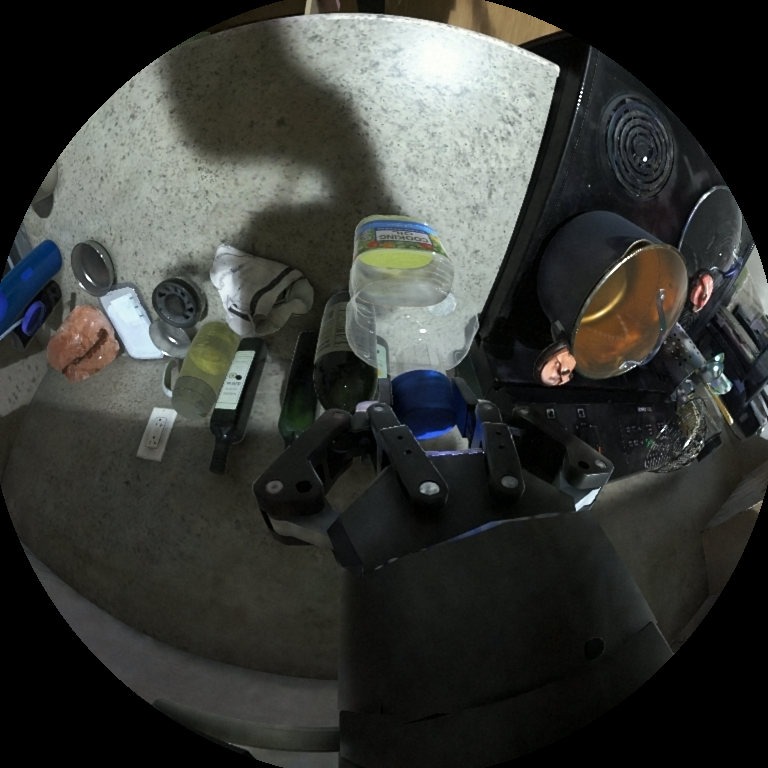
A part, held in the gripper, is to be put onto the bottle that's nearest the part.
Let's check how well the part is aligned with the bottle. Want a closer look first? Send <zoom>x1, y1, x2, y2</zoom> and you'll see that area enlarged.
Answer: <zoom>330, 310, 460, 440</zoom>
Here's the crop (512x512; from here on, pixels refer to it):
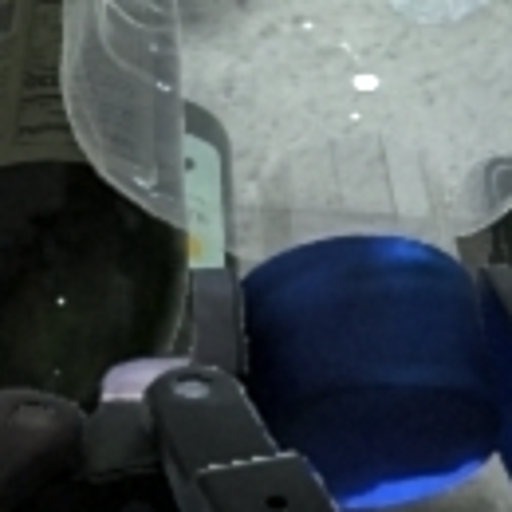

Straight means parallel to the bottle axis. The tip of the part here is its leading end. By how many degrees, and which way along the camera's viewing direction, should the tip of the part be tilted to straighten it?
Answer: 2° away from the camera

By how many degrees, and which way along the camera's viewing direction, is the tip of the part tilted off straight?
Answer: 2° toward the camera

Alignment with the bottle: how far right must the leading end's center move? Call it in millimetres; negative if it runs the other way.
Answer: +3

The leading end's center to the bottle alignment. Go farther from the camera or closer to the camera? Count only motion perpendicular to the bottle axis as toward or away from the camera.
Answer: farther

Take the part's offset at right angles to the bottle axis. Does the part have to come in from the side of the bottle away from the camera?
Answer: No

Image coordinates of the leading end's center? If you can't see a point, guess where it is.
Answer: (350, 310)

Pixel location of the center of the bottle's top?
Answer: (362, 287)

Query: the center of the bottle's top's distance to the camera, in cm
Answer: 19.5 cm

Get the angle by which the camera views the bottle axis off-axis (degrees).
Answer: 53 deg

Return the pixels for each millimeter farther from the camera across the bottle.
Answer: 3.4

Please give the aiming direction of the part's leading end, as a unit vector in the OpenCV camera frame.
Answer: [-0.03, -0.81, 0.58]

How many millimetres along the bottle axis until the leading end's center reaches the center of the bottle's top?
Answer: 15 mm

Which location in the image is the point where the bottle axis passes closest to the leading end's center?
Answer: (372, 353)

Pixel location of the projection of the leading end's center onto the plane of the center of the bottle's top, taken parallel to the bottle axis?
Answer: (340, 242)
